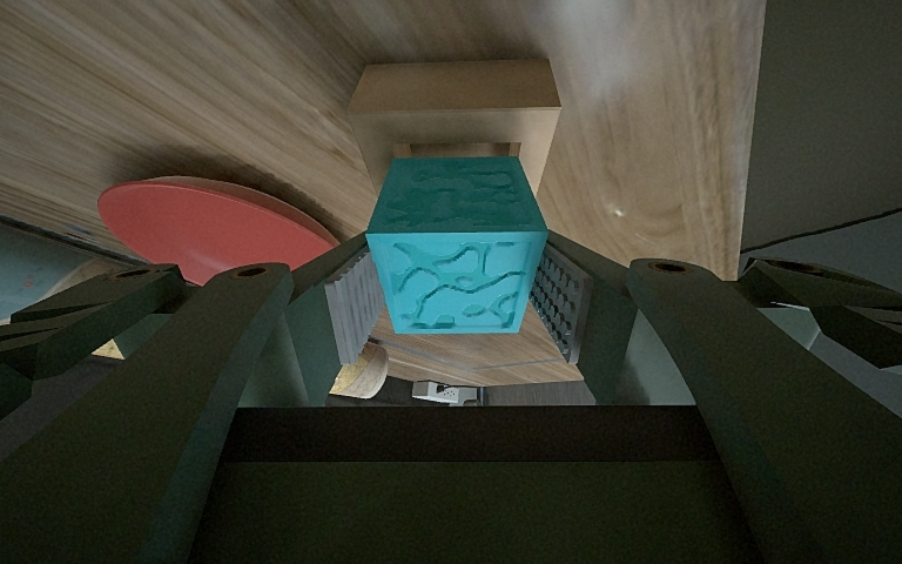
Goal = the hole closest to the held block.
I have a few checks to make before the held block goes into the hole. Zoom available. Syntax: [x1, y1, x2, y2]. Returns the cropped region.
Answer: [360, 70, 620, 330]
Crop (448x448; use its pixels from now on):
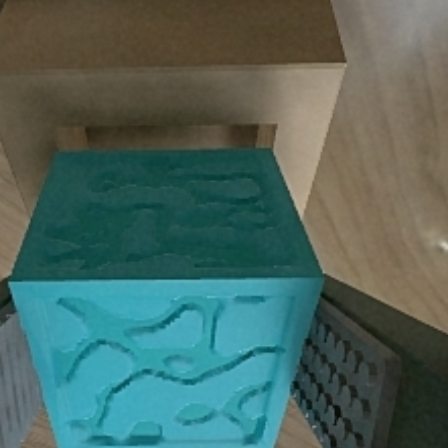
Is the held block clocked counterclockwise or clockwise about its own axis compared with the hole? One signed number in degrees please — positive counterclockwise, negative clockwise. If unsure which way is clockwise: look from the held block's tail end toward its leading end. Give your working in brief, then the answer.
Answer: Across its leading end, its midline runs from (71, 245) to (256, 242)
Matched to the hole, that would run from (71, 247) to (256, 240)
So it's rolled about 2° clockwise
So: -2
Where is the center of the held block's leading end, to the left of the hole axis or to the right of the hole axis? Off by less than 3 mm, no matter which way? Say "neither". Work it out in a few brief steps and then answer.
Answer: Leading end at (163, 244), hole at (166, 213)
Gap along the axis ≈ 11.3 mm
Pushed straight in, it lands at (165, 214)
Its miss has a component of 0.9 px left
Scale that way ≈ 3.54 px/mm
Offset = 0.9 / 3.54 = 0.3 mm
So: neither
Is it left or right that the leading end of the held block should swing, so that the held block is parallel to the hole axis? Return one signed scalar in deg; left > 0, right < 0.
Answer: -3
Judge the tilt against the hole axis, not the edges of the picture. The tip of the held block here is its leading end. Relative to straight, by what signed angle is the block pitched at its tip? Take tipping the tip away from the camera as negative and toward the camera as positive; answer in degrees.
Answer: -14°
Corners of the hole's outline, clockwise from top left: (52, 127), (277, 124), (249, 276), (90, 274)
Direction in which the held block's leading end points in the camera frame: [0.00, -0.73, 0.68]
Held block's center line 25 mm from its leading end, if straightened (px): (158, 319)
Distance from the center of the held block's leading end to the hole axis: 0.4 mm
